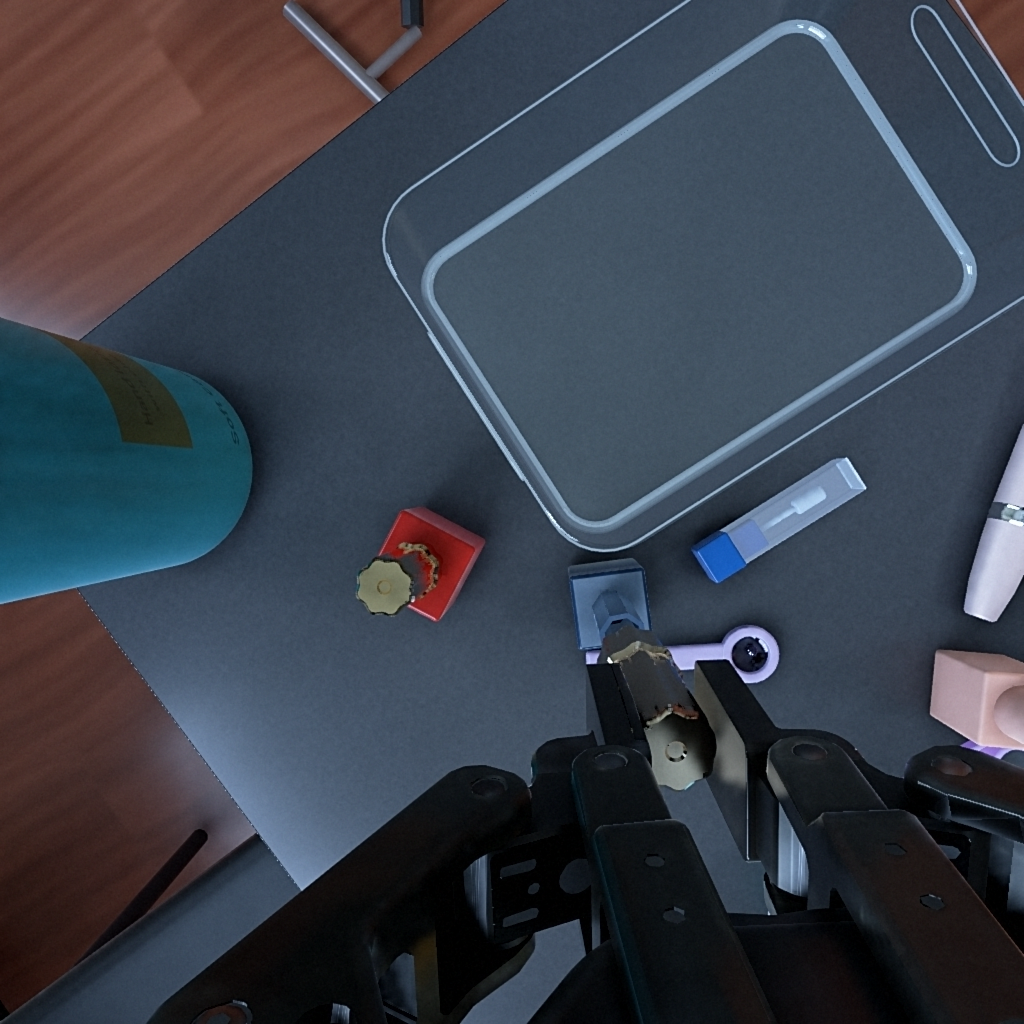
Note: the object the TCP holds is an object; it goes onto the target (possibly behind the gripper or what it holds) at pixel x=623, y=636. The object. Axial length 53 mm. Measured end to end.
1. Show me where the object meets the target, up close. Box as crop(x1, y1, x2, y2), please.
crop(550, 570, 730, 750)
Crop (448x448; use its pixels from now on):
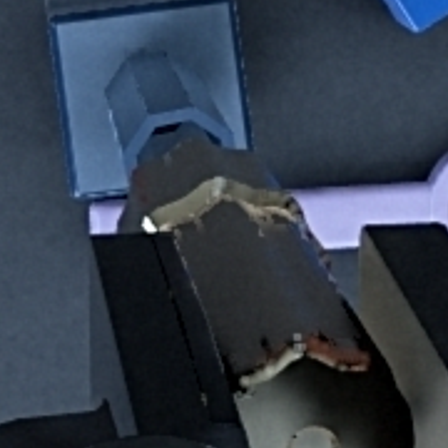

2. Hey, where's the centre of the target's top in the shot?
[181, 165]

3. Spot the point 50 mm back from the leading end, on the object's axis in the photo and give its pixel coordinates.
[304, 434]

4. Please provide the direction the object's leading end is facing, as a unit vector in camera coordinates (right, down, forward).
[-0.01, -0.15, 0.99]

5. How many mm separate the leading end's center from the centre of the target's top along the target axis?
Unclear from nearly end-on: roughly 7 to 32 mm. A look from the side would settle it.

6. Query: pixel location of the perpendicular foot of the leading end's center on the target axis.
[205, 220]

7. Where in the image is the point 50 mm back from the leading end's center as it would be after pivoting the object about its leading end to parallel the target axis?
[259, 360]

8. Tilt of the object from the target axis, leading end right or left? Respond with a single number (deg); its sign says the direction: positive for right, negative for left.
-4

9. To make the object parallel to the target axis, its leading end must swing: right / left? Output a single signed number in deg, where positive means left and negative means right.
-4

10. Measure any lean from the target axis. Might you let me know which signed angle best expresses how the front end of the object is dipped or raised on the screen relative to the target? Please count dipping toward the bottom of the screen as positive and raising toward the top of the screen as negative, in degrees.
-6°

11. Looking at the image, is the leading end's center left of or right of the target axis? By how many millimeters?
left, 0.4 mm
